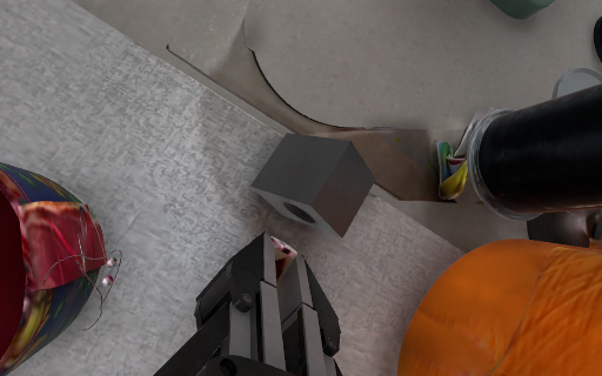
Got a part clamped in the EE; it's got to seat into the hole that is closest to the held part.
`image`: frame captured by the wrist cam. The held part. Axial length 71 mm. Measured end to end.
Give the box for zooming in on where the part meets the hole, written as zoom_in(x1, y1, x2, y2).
zoom_in(240, 170, 360, 290)
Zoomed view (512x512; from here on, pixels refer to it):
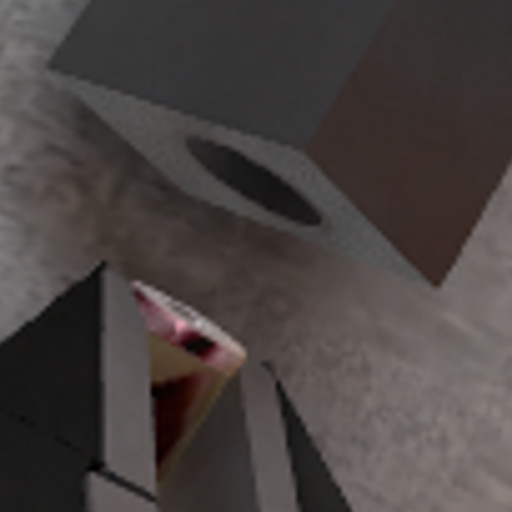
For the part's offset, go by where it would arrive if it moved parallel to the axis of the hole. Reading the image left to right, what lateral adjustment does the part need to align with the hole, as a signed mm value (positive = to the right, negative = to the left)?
-2 mm
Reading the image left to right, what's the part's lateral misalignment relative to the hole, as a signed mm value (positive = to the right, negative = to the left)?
+2 mm
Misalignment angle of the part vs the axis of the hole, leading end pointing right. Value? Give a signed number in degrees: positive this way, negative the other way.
0
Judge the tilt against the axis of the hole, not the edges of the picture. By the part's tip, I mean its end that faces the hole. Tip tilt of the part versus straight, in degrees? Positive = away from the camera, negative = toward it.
-11°
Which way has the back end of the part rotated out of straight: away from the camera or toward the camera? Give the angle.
Away from the camera, 11°
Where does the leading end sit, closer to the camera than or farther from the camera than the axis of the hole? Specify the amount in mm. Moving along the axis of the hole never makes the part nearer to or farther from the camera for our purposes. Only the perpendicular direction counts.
Can't tell exactly from this view: probably between 6 mm closer and 6 mm farther. I'd look again from closer, or from another side.
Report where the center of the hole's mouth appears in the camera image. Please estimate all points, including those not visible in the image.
(251, 181)
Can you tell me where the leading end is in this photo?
(187, 313)
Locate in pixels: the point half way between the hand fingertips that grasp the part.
(124, 400)
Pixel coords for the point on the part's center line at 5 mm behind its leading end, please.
(165, 348)
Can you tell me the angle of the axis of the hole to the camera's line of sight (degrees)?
78°
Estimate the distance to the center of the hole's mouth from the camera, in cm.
18.1 cm
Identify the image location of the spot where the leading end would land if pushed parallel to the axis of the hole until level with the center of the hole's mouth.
(260, 194)
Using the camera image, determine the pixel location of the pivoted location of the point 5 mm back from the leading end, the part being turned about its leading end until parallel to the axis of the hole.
(165, 348)
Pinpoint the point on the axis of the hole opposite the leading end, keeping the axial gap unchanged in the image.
(176, 302)
